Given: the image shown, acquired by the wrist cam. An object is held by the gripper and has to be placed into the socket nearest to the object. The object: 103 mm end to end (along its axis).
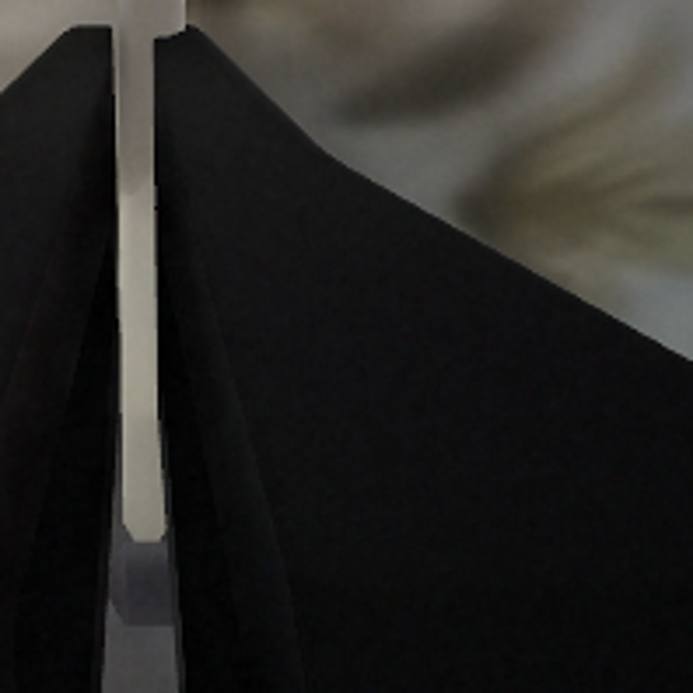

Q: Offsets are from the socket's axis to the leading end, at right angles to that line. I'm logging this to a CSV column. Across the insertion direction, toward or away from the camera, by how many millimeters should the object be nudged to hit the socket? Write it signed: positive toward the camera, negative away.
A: 4.5

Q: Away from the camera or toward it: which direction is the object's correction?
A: Toward the camera.
